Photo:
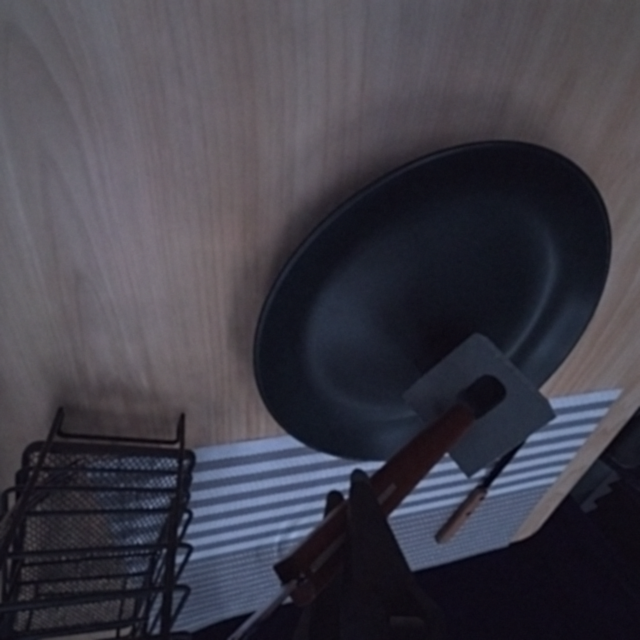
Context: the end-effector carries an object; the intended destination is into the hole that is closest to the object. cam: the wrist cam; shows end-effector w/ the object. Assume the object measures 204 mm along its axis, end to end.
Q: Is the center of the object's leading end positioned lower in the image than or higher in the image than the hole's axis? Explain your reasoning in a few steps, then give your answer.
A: Leading end at [457, 418], hole at [481, 395]
Gap along the axis ≈ 3.2 mm
Pushed straight in, it lands at [458, 417]
Its miss has a component of 23.1 px down in the image
Scale that way ≈ 2.37 px/mm
Offset = 23.1 / 2.37 = 9.7 mm
So: lower

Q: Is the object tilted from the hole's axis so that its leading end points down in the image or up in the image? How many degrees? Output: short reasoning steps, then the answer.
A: Leading end at [457, 418]
50 mm back along its center line: [396, 478]
If it were straight, that would be at [431, 442]
The difference has a component of 44.3 px down in the image
At about 3.2 px/mm, that's 44.3 / 3.2 = 13.8 mm
Its tail end leans asin(13.8 / 50) = 16° that way, so its leading end points up in the image
So: up, 16 degrees

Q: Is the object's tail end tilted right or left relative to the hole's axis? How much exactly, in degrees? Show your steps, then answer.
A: Leading end at [457, 418]
50 mm back along its center line: [396, 478]
If it were straight, that would be at [431, 442]
The difference has a component of 39.5 px left
At about 3.12 px/mm, that's 39.5 / 3.12 = 12.7 mm
Its tail end leans asin(12.7 / 50) = 15° that way, so its leading end points right
So: left, 15 degrees
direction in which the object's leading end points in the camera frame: [0.66, -0.21, 0.72]
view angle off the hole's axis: 8 degrees
